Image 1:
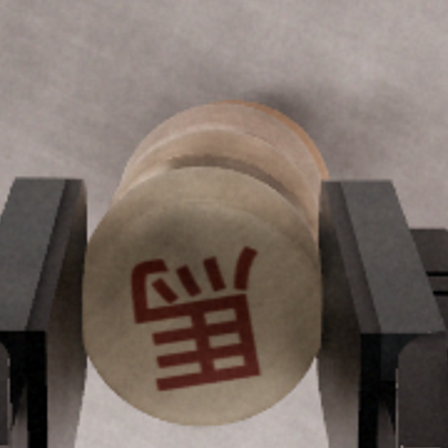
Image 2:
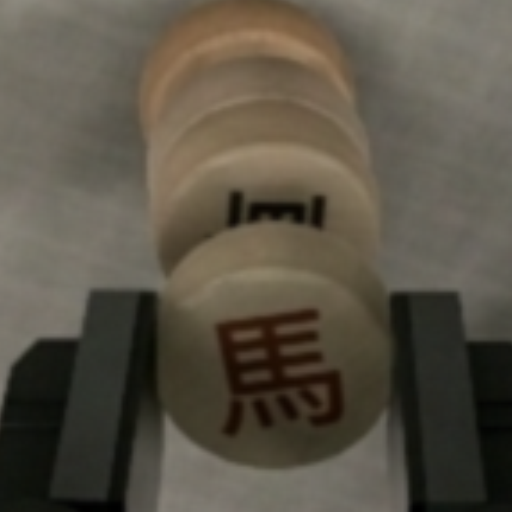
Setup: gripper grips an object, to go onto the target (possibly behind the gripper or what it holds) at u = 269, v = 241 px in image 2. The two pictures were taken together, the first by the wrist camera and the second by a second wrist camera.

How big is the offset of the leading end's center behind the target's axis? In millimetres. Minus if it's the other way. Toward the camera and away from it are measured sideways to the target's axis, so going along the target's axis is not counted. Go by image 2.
2.3

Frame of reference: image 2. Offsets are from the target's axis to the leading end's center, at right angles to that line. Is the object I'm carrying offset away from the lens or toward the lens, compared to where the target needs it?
It's offset away from the lens.

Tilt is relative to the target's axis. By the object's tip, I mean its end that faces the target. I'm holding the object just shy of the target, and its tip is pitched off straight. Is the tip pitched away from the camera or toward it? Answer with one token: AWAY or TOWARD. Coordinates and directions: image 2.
AWAY

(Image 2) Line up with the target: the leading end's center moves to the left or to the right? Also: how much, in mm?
Right, 0.6 mm
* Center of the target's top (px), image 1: [209, 257]
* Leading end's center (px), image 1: [202, 273]
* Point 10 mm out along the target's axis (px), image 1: [200, 291]
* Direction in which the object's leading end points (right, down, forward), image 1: [0.00, -0.24, 0.97]
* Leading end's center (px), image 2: [275, 318]
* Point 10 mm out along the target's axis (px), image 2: [277, 294]
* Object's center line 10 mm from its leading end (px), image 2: [274, 372]
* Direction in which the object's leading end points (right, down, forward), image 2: [0.02, -0.47, 0.88]
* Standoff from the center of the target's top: 11.0 mm
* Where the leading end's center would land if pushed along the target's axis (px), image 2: [266, 259]
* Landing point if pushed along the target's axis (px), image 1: [212, 238]

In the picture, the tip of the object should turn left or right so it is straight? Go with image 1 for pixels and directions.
right

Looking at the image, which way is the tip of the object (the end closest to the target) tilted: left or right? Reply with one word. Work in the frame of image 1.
left
